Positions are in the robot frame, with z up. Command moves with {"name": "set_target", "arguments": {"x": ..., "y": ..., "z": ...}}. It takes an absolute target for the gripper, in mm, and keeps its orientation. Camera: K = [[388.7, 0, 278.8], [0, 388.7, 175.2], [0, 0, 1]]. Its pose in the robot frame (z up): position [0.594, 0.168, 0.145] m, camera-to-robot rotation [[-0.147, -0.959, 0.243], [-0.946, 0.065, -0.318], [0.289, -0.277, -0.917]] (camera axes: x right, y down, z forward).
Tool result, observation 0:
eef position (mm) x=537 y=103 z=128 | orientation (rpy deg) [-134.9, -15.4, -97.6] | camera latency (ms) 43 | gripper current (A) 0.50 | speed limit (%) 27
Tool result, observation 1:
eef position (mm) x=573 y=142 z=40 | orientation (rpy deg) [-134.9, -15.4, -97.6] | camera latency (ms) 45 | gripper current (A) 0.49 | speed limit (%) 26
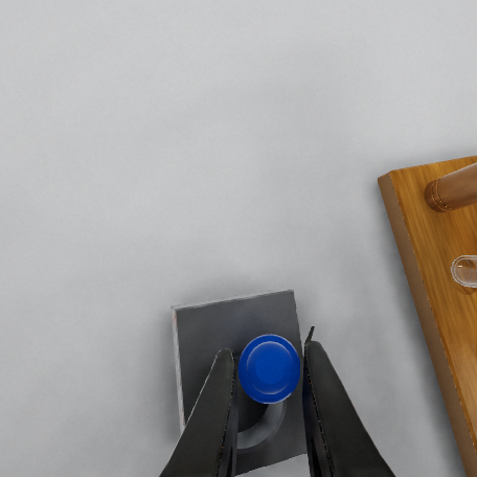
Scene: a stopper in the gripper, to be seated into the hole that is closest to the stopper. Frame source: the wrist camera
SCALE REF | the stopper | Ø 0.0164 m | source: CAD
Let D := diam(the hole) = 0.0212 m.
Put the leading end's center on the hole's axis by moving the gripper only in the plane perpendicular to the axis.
{"name": "set_target", "arguments": {"x": 565, "y": 149, "z": 40}}
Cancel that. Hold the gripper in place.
{"name": "set_target", "arguments": {"x": 573, "y": 142, "z": 40}}
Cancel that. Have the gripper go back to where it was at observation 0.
{"name": "set_target", "arguments": {"x": 537, "y": 103, "z": 128}}
